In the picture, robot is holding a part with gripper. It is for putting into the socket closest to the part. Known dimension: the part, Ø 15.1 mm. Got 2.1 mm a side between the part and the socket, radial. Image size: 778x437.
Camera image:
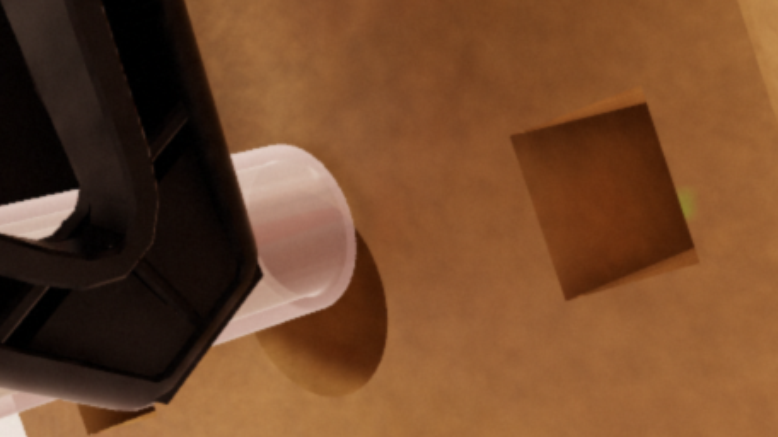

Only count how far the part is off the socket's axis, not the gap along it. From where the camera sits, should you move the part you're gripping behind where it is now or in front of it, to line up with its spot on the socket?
Behind
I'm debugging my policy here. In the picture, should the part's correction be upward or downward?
Downward
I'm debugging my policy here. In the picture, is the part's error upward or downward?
Upward
